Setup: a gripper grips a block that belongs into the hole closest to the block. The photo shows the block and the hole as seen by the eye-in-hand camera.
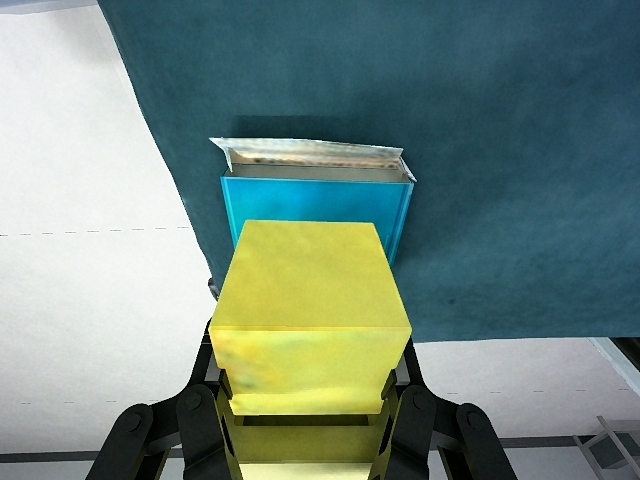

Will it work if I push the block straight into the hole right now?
Yes. It's lined up and straight, so push it straight in.
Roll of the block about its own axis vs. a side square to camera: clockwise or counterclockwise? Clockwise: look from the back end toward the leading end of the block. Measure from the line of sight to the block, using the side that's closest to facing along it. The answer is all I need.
Counterclockwise
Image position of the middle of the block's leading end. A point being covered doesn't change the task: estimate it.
(307, 350)
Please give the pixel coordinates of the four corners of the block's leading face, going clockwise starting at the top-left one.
(256, 304), (360, 305), (380, 415), (233, 416)
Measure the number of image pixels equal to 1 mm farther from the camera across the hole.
1.6
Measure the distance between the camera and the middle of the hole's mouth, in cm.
18.3 cm
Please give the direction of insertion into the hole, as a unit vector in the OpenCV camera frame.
[-0.04, 0.79, 0.61]
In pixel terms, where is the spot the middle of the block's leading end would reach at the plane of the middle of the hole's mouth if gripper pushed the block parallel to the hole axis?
(307, 357)
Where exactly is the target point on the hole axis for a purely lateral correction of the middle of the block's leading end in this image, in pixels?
(308, 351)
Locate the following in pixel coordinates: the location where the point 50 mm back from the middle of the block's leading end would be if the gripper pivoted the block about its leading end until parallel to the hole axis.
(309, 294)
